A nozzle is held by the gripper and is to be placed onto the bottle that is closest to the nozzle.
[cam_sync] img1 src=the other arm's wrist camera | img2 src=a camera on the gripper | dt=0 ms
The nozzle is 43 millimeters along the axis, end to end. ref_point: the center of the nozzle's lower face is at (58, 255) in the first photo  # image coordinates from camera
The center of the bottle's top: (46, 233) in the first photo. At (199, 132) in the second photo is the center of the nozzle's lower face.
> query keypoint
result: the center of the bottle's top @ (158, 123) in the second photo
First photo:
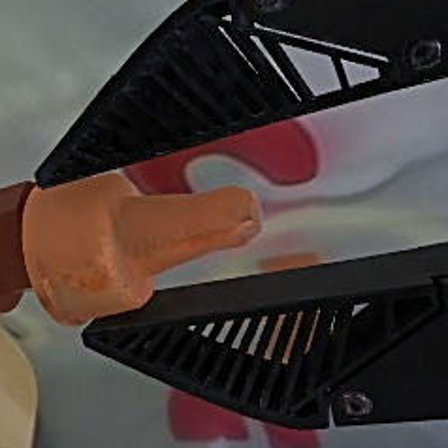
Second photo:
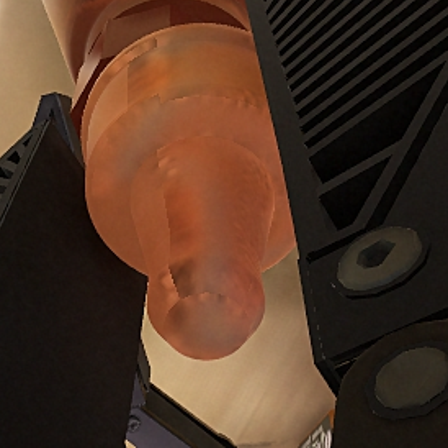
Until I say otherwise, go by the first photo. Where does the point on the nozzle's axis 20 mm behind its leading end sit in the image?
(145, 236)

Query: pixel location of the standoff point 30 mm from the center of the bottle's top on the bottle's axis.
(175, 201)

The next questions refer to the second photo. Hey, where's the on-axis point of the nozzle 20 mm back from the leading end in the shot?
(204, 209)

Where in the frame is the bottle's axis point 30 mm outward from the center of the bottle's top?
(153, 250)

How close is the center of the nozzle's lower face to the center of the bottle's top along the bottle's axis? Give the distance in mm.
3 mm

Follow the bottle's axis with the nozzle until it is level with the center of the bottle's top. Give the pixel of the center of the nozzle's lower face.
(199, 123)

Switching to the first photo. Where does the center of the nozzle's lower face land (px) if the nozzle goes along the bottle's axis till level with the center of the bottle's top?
(47, 257)

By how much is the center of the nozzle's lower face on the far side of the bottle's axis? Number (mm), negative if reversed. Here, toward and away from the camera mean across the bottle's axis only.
-2

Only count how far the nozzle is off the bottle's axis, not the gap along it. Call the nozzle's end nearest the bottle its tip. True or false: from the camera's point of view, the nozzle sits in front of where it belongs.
True

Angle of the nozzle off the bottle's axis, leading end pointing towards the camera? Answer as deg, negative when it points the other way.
1

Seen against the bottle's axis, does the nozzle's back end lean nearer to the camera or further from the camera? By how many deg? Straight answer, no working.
1 degree further

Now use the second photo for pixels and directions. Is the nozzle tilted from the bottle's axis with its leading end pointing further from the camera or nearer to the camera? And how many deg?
2 degrees further

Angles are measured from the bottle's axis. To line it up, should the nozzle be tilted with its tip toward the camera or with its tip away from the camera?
Tilt it 2° with its tip toward the camera.
